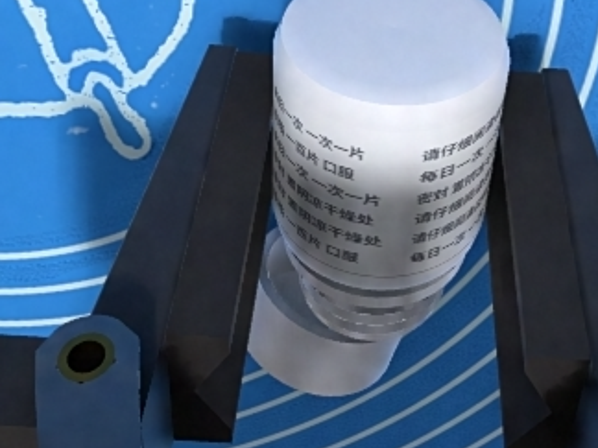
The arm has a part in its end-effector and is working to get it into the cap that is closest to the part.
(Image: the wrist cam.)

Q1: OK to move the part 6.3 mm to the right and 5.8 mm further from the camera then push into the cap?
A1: No. That move goes the wrong way. Tilt the part's back end 12.3 degrees to the right and 12.6 degrees further from the camera, pivoting on its leading end. Shift the part 6.3 mm to the left and 5.8 mm further from the camera. Then push it straight in.
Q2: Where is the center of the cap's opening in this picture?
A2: [337, 274]
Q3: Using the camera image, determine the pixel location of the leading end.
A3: [371, 281]
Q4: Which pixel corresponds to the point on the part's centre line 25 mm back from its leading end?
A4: [380, 183]
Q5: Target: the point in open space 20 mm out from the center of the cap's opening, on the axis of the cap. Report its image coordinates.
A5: [371, 193]
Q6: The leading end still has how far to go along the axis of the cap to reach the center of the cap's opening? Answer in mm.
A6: 6.7 mm
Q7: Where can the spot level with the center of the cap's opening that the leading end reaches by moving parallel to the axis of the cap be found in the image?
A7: [359, 308]
